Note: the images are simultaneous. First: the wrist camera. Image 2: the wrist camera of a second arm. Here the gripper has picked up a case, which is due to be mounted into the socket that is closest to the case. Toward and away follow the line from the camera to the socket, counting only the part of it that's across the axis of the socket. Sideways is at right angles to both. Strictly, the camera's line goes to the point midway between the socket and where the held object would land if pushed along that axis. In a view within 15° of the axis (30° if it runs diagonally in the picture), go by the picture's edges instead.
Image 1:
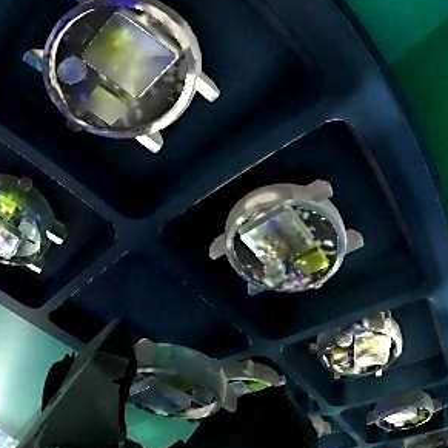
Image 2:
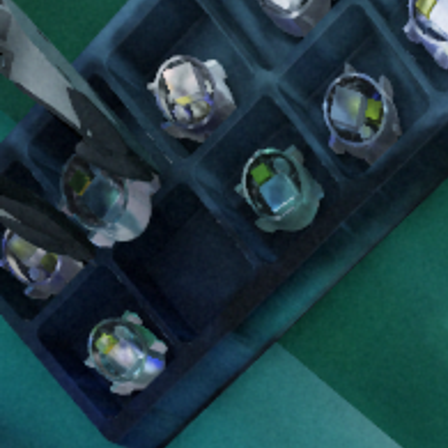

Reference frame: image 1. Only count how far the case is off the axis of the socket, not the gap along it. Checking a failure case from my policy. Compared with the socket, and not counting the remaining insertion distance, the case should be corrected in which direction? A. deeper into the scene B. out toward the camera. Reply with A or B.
A

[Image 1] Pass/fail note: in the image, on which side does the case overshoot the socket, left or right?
Right

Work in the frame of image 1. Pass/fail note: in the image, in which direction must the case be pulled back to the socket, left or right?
Left
